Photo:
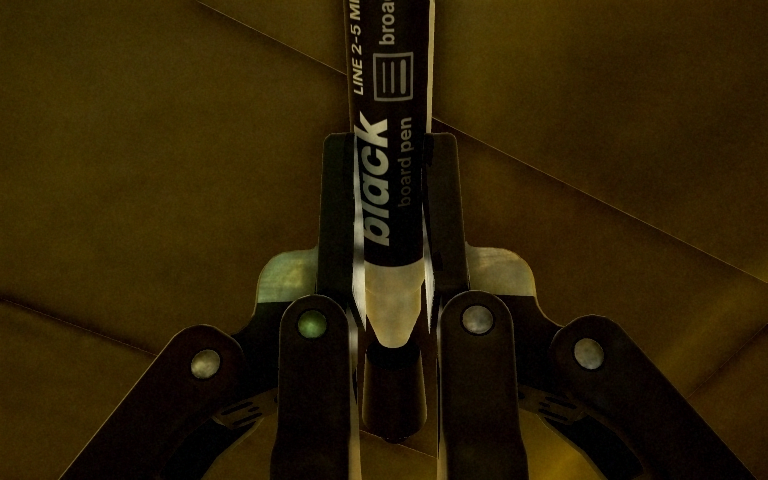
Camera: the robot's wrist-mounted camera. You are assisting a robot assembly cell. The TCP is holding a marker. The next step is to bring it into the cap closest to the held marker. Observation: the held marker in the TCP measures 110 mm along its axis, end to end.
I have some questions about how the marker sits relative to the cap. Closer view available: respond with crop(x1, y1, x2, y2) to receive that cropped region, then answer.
crop(260, 190, 510, 440)
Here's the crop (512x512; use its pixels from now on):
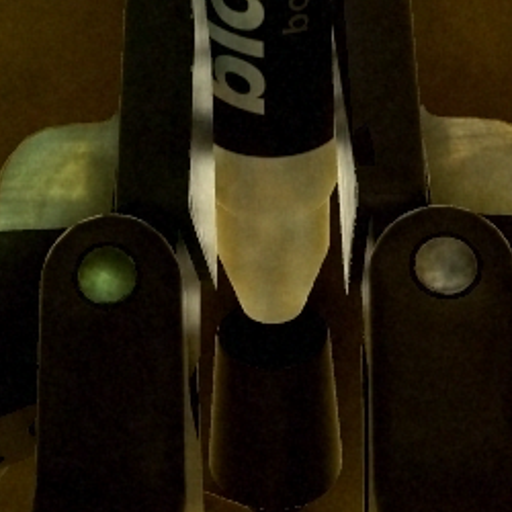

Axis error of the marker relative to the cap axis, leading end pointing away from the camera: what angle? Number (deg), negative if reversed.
1

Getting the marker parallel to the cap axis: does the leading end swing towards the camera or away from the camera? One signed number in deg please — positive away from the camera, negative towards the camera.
-1

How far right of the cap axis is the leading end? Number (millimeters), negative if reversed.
0.1

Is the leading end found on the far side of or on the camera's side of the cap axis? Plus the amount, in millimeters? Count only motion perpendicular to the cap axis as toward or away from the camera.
2.4 mm to the camera's side

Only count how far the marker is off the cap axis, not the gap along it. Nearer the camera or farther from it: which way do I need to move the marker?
Farther from it.

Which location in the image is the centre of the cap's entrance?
(272, 333)

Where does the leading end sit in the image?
(272, 303)

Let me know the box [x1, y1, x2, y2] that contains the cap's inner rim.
[218, 299, 327, 370]

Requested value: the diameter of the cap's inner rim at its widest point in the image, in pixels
109

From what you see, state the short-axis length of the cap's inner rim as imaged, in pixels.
70

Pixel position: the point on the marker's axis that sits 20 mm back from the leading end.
(271, 176)

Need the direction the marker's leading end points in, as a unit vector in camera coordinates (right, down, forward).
[0.02, 0.86, 0.52]

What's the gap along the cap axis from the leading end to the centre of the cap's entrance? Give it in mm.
7.1 mm

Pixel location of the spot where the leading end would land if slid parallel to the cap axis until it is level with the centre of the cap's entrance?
(273, 345)

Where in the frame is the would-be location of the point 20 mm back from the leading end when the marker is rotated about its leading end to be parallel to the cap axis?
(269, 174)
